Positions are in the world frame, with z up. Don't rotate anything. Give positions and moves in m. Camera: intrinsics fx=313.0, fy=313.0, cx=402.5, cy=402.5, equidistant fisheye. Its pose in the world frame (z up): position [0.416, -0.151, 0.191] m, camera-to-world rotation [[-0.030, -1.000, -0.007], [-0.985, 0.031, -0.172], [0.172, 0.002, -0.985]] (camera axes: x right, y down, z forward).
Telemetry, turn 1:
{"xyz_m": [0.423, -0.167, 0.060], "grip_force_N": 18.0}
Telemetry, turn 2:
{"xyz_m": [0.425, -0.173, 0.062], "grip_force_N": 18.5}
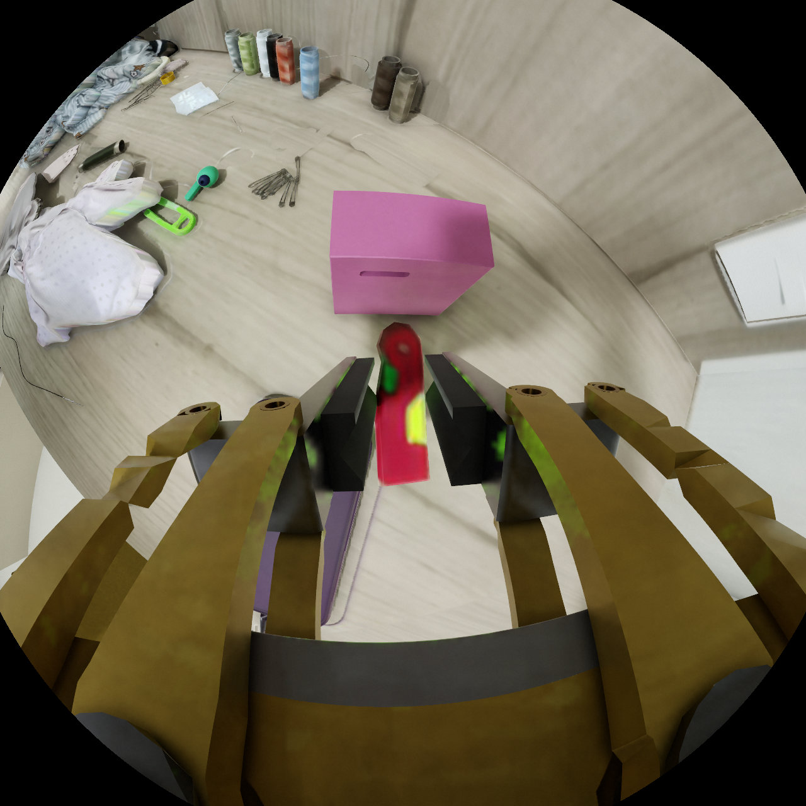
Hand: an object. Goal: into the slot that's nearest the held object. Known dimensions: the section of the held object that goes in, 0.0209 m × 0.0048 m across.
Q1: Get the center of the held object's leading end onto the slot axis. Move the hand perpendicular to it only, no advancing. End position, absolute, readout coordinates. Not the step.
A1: [0.425, -0.166, 0.069]
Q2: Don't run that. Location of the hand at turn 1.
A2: [0.423, -0.167, 0.060]
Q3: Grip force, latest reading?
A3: 18.5 N
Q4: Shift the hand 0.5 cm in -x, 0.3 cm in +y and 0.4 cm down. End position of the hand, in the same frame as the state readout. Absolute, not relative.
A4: [0.420, -0.170, 0.058]
